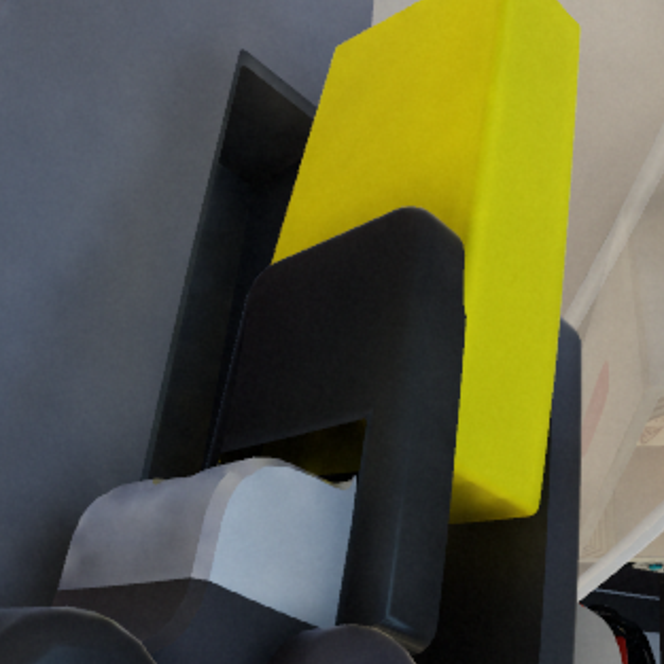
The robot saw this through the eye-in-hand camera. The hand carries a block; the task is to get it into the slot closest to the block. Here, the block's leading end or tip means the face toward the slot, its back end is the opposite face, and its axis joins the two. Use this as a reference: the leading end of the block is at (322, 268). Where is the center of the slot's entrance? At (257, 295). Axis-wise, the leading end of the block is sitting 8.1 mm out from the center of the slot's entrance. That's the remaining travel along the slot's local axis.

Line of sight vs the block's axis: 47 degrees
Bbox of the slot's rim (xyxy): [138, 60, 337, 581]
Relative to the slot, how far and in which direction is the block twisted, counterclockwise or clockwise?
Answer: It's twisted 2° clockwise.
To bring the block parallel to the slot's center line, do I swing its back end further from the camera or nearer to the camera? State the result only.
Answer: Further
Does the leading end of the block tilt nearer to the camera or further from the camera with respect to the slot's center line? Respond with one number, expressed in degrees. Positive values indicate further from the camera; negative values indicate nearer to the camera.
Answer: 6
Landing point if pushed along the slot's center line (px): (272, 291)
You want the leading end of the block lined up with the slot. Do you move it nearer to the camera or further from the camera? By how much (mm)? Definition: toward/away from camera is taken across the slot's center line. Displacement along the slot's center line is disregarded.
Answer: Nearer, 2.7 mm
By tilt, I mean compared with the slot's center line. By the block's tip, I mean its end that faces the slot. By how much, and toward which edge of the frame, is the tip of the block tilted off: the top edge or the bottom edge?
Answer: 5° toward the top edge
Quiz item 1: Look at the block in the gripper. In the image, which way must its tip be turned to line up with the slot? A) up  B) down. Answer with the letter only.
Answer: B
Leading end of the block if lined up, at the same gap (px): (307, 272)
